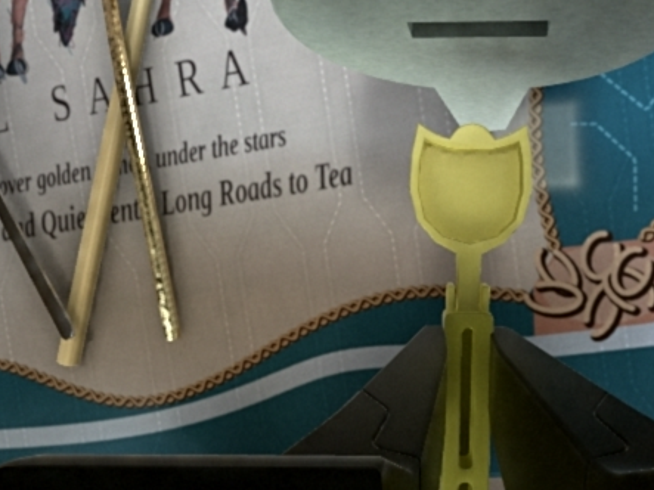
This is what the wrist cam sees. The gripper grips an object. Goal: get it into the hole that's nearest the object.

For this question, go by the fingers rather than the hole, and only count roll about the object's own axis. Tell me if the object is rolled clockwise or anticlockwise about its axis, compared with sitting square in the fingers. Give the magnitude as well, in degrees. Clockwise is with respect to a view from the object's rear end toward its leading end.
clockwise, 1°
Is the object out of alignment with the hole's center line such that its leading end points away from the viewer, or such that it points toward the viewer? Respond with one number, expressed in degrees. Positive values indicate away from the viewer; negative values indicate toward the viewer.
-4
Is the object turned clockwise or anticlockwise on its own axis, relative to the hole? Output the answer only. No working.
clockwise
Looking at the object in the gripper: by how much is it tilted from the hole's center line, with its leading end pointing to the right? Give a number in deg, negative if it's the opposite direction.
-1
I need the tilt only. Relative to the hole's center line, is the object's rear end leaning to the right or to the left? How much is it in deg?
right, 1°
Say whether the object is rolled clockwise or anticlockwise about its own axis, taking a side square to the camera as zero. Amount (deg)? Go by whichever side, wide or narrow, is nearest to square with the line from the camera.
clockwise, 6°
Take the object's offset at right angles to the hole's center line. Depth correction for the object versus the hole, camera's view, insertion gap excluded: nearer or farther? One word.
nearer
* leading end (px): (471, 125)
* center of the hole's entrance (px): (478, 29)
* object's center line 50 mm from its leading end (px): (465, 383)
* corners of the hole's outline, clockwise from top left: (406, 22), (551, 20), (547, 36), (412, 38)
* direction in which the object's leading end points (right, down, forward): [0.01, -0.99, -0.13]
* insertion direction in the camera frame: [0.04, -1.00, -0.06]
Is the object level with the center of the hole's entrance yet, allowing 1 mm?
no
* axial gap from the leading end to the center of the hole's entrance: 0.0168 m
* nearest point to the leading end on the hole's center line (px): (474, 123)
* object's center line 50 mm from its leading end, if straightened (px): (460, 388)
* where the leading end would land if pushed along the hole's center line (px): (475, 33)
